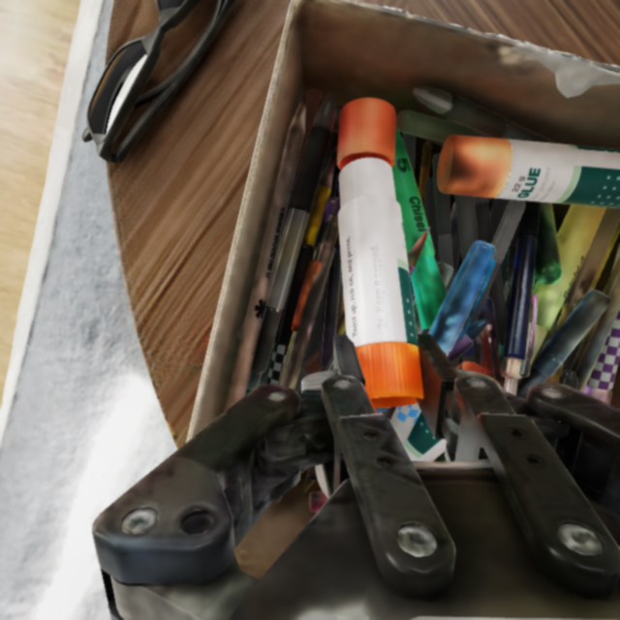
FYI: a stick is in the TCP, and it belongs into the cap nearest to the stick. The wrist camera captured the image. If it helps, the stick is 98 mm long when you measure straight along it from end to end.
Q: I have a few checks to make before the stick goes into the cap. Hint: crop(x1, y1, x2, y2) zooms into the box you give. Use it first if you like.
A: crop(210, 70, 500, 360)
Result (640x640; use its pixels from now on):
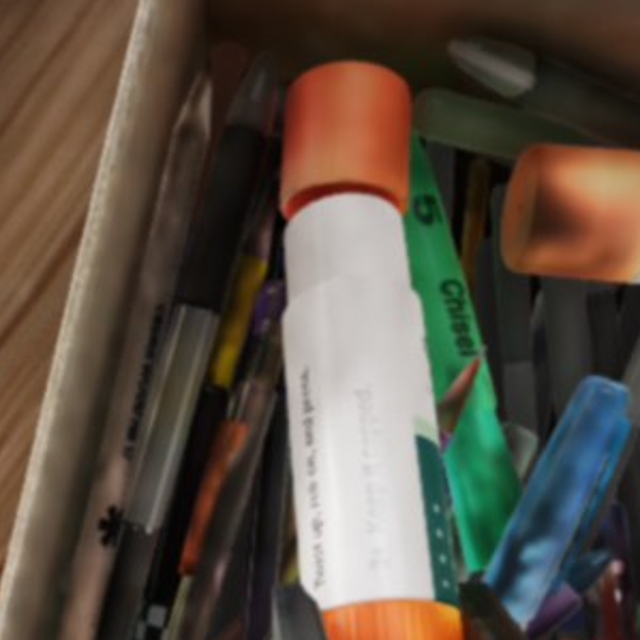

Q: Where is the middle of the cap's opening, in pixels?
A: (343, 209)

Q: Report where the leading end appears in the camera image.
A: (342, 233)

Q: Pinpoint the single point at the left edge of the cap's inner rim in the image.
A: (284, 209)

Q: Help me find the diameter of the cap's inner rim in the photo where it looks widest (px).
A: 118 px

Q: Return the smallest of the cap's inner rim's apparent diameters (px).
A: 51 px

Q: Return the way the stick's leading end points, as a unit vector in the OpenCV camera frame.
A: [-0.04, -0.93, 0.36]

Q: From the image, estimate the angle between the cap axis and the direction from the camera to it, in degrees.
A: 65°

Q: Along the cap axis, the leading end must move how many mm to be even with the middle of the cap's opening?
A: 8.6 mm

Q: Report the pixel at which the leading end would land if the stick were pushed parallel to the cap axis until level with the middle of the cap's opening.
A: (344, 192)

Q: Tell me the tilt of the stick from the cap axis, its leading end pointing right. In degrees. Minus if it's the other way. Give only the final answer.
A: -7

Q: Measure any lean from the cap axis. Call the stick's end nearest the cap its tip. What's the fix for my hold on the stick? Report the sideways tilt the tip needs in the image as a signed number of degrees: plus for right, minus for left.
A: 7°

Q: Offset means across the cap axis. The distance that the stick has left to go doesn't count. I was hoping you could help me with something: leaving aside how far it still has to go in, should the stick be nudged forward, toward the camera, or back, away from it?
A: back

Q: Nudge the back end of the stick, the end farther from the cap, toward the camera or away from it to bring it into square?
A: Away from it

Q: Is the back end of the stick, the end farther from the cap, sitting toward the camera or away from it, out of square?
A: Toward the camera
